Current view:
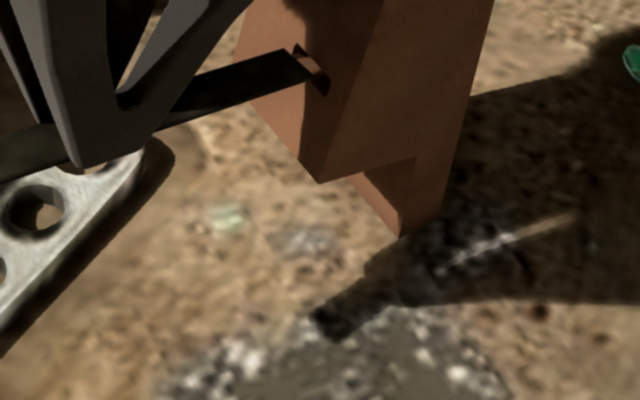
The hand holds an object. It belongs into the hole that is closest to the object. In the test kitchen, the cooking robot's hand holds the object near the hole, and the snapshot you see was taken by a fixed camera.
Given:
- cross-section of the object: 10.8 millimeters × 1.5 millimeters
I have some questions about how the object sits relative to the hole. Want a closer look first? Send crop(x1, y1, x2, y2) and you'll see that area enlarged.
crop(130, 0, 430, 300)
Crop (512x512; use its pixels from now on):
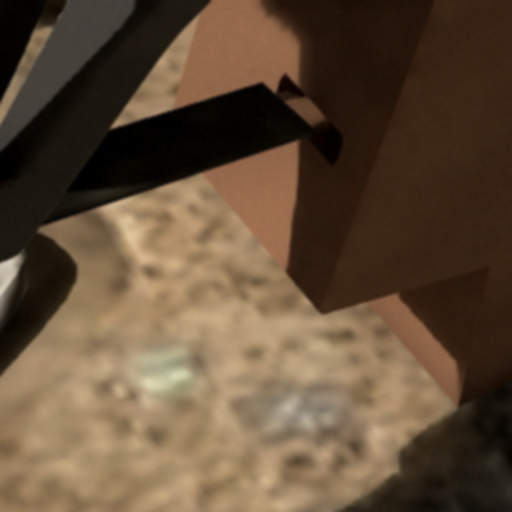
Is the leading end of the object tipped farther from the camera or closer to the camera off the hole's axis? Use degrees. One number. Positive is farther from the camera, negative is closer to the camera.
2
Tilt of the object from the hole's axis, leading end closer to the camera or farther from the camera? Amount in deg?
farther, 2°
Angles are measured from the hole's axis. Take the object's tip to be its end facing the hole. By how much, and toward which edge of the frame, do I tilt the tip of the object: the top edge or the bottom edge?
4° toward the bottom edge
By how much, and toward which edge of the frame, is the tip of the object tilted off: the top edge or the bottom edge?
4° toward the top edge
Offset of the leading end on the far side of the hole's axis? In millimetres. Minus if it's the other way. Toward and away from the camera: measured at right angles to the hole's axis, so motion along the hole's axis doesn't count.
-5.5
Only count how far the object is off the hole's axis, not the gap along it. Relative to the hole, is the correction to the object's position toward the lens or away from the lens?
Away from the lens
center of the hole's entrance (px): [308, 119]
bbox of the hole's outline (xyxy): [273, 70, 345, 168]
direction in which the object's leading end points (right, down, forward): [0.74, -0.31, 0.60]
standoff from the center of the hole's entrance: 6.8 mm
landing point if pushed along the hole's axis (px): [330, 98]
